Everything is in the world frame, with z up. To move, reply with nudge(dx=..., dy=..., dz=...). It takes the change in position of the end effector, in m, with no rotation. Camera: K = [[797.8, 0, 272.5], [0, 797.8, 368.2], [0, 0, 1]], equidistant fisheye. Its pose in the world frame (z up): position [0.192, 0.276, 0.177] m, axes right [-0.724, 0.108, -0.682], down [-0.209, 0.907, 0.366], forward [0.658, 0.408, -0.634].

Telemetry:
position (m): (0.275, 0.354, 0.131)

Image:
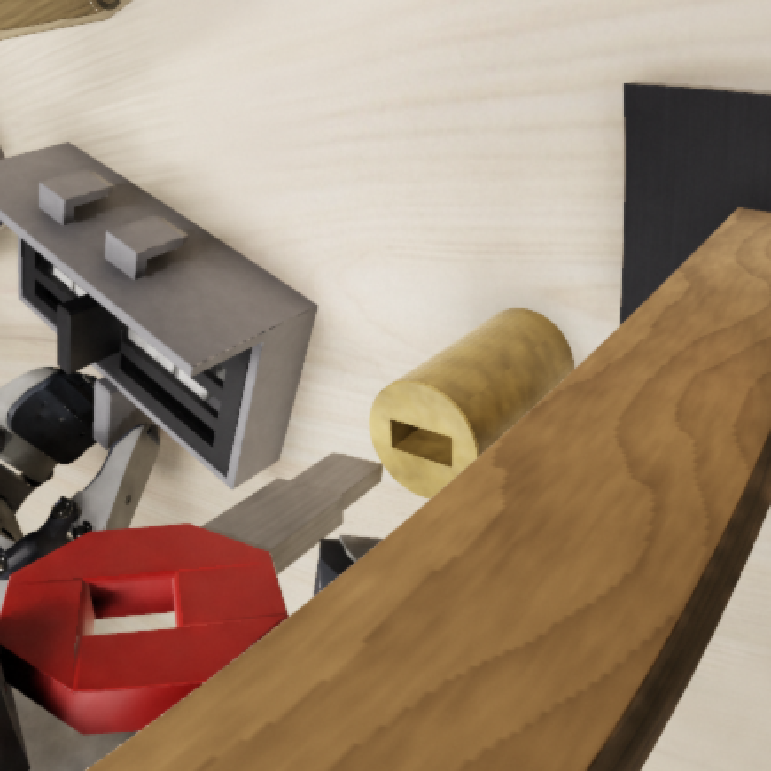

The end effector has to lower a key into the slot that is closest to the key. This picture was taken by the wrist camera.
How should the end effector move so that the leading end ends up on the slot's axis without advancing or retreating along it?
nudge(dx=-0.003, dy=0.003, dz=0.000)
